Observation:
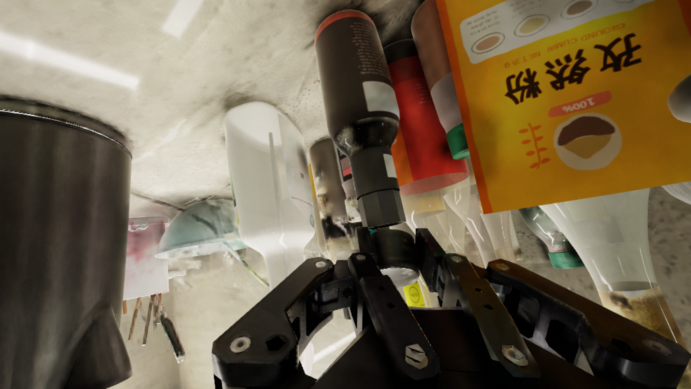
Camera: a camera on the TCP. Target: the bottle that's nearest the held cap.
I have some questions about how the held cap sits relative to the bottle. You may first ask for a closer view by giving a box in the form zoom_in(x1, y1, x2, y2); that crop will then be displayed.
zoom_in(330, 190, 430, 290)
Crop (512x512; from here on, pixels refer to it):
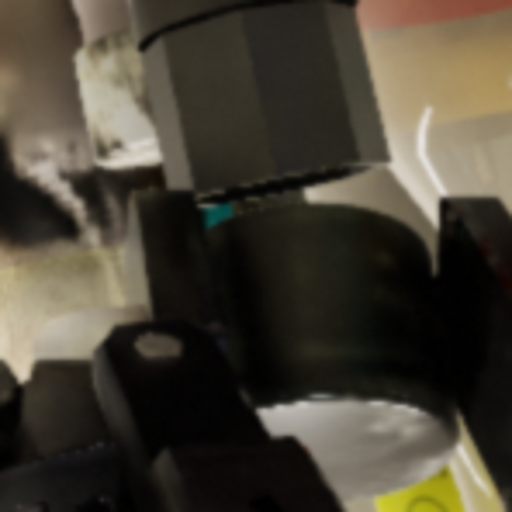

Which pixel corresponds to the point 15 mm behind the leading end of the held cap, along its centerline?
(312, 380)

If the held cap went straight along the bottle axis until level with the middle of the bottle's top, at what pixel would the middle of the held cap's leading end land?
(280, 187)

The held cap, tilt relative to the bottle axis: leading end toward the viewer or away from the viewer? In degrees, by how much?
28° away

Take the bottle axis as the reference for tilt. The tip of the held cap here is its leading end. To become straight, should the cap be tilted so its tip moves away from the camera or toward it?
It should be tilted so its tip moves toward the camera.

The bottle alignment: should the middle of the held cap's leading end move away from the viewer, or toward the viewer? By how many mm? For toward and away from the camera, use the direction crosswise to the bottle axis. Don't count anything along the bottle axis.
Hard to tell from this view: somewhere between 22 mm toward and 2 mm away. A closer look or another angle would help.

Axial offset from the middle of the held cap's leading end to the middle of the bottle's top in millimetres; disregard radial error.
11 mm

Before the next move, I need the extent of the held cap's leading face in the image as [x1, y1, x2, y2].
[170, 201, 430, 331]

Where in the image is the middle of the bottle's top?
(280, 186)

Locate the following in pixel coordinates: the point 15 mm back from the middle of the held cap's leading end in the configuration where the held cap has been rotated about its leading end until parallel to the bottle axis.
(325, 389)

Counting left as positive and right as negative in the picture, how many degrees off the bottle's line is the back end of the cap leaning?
5°

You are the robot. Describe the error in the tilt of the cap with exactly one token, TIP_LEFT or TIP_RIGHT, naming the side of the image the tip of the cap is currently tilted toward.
TIP_RIGHT

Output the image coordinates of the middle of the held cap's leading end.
(299, 271)
